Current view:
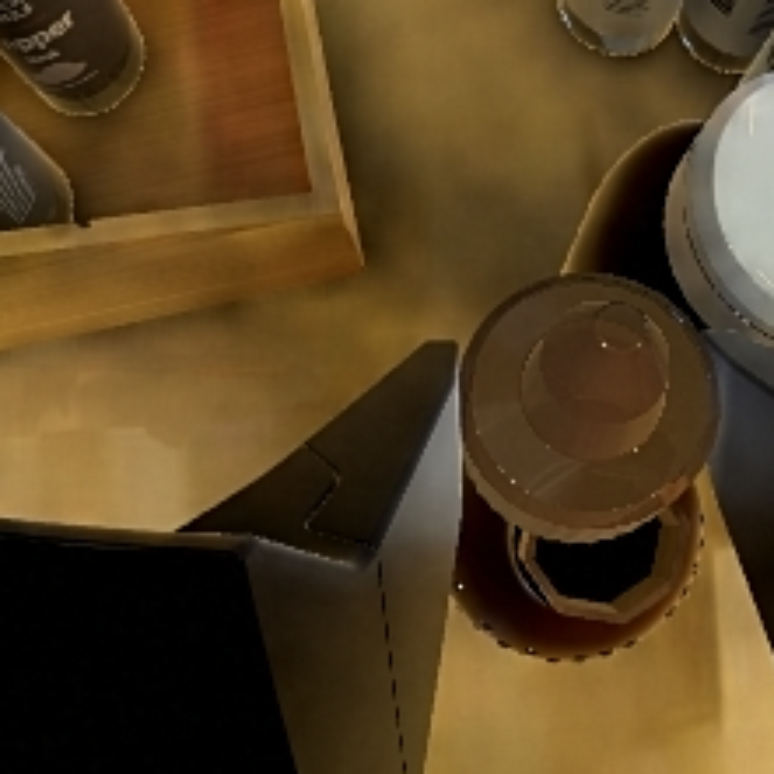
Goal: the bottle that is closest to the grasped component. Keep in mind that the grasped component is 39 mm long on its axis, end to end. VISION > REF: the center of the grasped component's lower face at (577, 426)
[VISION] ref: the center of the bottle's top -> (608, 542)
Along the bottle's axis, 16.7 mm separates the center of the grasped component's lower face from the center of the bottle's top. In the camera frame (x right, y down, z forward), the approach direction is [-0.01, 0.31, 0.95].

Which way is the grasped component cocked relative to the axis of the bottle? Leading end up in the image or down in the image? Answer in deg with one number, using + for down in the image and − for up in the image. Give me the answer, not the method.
+9

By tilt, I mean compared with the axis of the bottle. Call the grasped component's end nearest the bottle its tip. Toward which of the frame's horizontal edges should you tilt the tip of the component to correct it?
Toward the top edge

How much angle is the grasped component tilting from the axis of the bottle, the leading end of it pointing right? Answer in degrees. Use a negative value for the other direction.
+2

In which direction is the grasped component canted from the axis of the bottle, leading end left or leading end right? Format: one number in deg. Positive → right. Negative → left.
+2

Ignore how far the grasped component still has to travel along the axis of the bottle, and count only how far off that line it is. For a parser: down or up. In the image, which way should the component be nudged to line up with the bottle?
down

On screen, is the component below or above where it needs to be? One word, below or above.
above
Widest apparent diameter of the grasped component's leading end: 237 px
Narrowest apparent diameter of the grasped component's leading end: 228 px
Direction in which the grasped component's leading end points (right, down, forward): [0.02, 0.45, 0.89]
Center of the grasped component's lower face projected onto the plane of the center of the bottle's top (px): (562, 434)
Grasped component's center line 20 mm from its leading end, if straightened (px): (602, 412)
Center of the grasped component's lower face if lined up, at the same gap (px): (630, 549)
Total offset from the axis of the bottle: 17.5 mm
